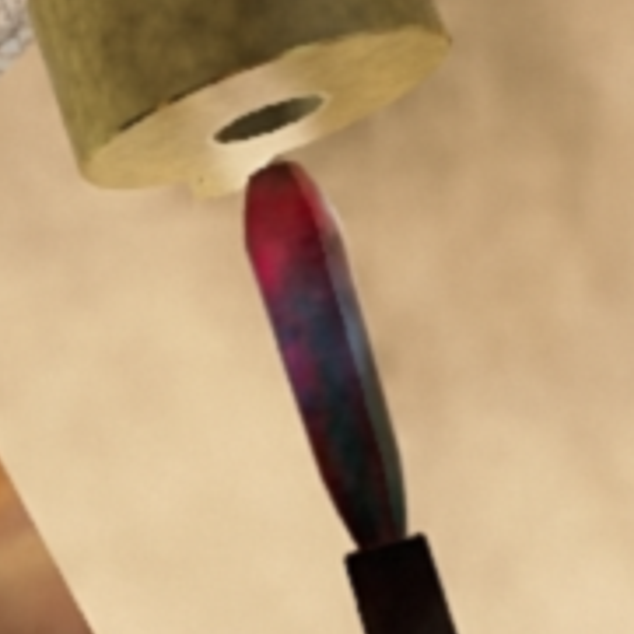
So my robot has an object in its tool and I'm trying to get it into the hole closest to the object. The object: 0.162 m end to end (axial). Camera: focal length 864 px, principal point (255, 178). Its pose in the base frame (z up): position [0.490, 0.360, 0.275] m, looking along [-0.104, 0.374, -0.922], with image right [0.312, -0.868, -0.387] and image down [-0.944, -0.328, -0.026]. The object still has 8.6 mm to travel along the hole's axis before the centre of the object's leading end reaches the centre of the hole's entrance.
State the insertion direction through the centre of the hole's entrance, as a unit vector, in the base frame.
[0.75, 0.66, 0.00]
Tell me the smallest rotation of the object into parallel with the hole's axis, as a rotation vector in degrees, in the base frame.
[7, -8, 0]
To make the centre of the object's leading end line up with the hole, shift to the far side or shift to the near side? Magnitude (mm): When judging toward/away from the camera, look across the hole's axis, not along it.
Hard to tell from this view: somewhere between 5 mm to the near side and 6 mm to the far side. A closer look or another angle would help.
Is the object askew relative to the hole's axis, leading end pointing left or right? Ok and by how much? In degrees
3° right
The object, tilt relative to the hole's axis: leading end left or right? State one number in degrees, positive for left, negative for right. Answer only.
-3
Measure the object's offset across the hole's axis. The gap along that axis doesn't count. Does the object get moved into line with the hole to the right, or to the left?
right
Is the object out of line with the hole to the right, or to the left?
left
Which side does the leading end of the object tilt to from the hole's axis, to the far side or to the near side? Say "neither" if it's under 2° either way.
far side
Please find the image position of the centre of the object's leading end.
(274, 173)
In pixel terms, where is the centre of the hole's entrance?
(268, 120)
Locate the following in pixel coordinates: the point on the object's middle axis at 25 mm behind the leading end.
(315, 312)
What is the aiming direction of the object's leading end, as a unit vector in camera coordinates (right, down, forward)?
[-0.26, -0.91, 0.33]
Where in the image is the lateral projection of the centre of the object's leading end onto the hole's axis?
(285, 166)
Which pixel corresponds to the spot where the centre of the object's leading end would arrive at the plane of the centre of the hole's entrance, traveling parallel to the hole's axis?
(257, 127)
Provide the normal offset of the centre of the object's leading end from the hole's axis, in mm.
3
